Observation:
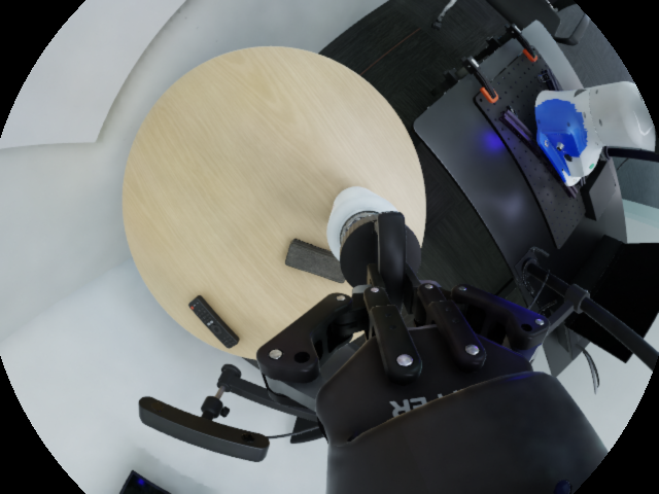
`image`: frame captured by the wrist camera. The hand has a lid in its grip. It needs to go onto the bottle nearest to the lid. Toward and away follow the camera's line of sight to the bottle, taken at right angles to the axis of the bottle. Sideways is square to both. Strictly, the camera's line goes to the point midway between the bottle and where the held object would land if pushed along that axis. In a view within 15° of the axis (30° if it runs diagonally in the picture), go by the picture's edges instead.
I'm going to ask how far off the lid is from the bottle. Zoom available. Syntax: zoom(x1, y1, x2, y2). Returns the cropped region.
zoom(300, 160, 450, 310)
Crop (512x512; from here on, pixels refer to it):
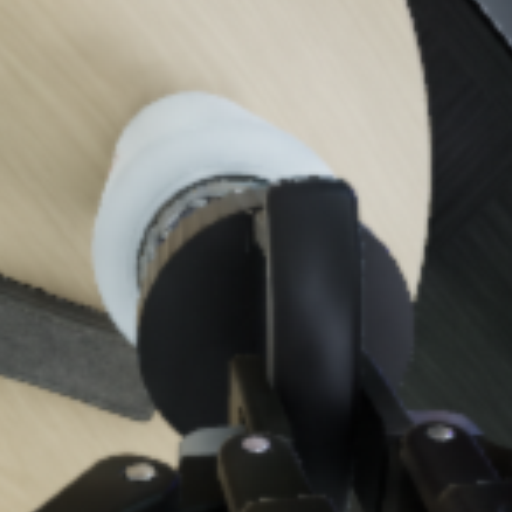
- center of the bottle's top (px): (238, 283)
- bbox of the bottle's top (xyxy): [141, 188, 333, 373]
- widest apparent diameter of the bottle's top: 193 px
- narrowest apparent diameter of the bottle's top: 183 px
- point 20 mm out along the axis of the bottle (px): (246, 304)
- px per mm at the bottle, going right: 3.4
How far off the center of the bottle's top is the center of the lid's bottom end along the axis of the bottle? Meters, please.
Hard to tell at this size: about 0.0230 to 0.0490 m. A closer look would help.
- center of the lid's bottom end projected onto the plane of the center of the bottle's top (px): (252, 281)
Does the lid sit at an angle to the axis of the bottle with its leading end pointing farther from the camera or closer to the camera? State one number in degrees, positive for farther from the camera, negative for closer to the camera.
-3
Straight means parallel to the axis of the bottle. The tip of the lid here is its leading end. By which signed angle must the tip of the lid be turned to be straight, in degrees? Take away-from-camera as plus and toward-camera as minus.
+3°
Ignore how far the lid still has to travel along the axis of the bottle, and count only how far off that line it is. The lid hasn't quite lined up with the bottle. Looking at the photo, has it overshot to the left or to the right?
It has overshot to the right.
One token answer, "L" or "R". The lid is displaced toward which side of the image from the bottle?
R
